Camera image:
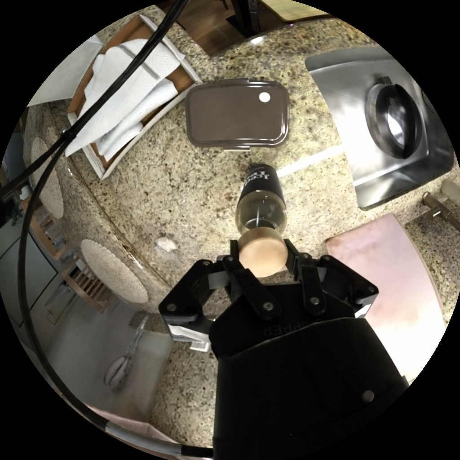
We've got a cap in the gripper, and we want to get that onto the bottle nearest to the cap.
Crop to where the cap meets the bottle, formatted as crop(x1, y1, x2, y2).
crop(210, 180, 310, 280)
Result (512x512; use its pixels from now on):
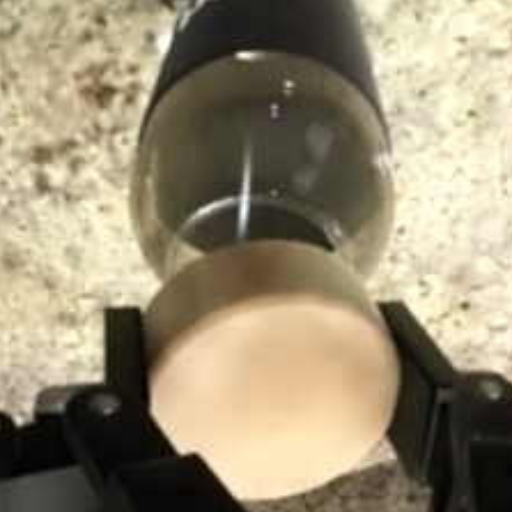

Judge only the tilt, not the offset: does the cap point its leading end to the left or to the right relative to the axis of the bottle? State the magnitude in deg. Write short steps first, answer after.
Leading end at (256, 342)
20 mm back along its center line: (272, 406)
If it were straight, that would be at (251, 412)
The difference has a component of 21.2 px to the right
At about 5.38 px/mm, that's 21.2 / 5.38 = 3.9 mm
Its rear end leans asin(3.9 / 20) = 11° that way, so its leading end points to the left
So: left, 11 degrees

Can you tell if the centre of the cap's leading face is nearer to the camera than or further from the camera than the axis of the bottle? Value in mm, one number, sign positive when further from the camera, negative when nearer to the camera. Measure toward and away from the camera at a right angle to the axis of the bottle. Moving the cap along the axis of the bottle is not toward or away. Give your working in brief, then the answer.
Leading end at (256, 342), bottle at (257, 276)
Gap along the axis ≈ 19.2 mm
Pushed straight on, it lands at (260, 286)
Its miss has a component of 9.4 px further from the camera
Scale that way ≈ 3.68 px/mm
Offset = 9.4 / 3.68 = 2.6 mm
So: +2.6

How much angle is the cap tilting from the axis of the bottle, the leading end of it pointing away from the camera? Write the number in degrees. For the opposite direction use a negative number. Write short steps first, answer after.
Leading end at (256, 342)
20 mm back along its center line: (272, 406)
If it were straight, that would be at (251, 412)
The difference has a component of 5.3 px nearer to the camera
At about 3.84 px/mm, that's 5.3 / 3.84 = 1.4 mm
Its rear end leans asin(1.4 / 20) = 4° that way, so its leading end points further from the camera
So: +4
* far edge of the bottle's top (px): (252, 348)
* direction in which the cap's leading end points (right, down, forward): [-0.01, -0.51, 0.86]
